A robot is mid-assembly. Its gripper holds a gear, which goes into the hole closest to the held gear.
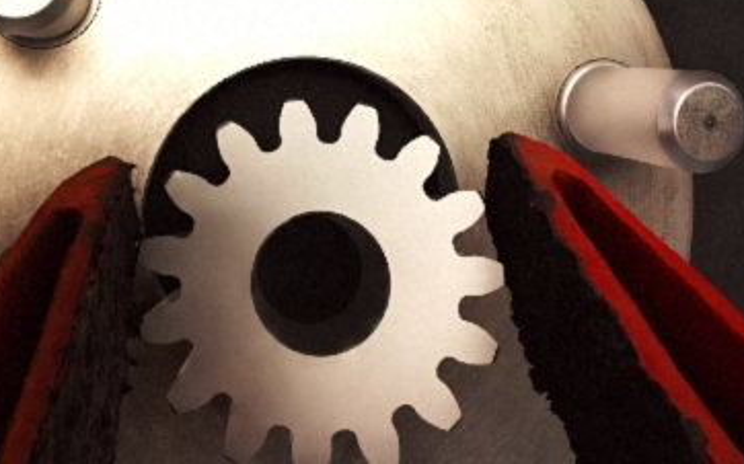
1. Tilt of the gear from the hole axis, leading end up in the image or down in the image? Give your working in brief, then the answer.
Leading end at [308, 268]
20 mm back along its center line: [317, 278]
If it were straight, that would be at [344, 313]
The difference has a component of 34.9 px up in the image
At about 8.35 px/mm, that's 34.9 / 8.35 = 4.2 mm
Its tail end leans asin(4.2 / 20) = 12° that way, so its leading end points down in the image
=> down
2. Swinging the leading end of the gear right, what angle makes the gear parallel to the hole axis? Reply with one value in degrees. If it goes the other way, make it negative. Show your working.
Leading end at [308, 268]
20 mm back along its center line: [317, 278]
If it were straight, that would be at [344, 313]
The difference has a component of 25.3 px left
At about 8.16 px/mm, that's 25.3 / 8.16 = 3.1 mm
Its tail end leans asin(3.1 / 20) = 9° that way, so its leading end points right
=> -9
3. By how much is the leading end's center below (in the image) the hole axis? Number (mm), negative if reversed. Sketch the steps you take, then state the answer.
Leading end at [308, 268], hole at [306, 218]
Gap along the axis ≈ 10.3 mm
Pushed straight in, it lands at [295, 250]
Its miss has a component of 31.1 px down in the image
Scale that way ≈ 6.34 px/mm
Offset = 31.1 / 6.34 = 4.9 mm
=> 4.9
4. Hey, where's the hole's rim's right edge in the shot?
[458, 212]
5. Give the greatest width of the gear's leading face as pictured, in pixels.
303 px
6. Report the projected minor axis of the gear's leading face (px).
291 px
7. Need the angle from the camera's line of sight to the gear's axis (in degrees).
5 degrees
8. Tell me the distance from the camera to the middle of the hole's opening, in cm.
12.7 cm
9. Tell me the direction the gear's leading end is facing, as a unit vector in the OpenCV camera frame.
[-0.02, 0.20, 0.98]
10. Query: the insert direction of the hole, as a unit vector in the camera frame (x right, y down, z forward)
[-0.18, 0.00, 0.98]
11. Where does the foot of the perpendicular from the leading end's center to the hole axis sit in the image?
[321, 233]
